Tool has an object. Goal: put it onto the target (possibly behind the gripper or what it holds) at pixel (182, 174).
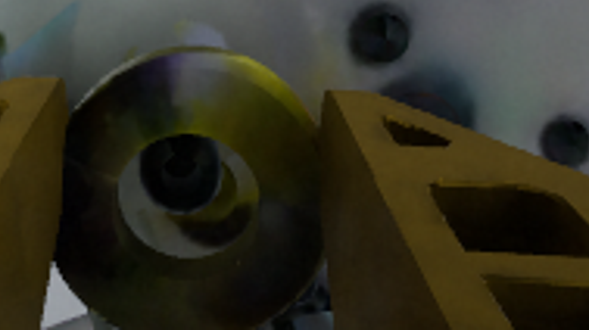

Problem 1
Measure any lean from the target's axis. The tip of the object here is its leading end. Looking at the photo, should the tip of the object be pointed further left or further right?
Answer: It should be pointed further left.

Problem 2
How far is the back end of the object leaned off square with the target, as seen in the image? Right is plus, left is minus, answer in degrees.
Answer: -5°
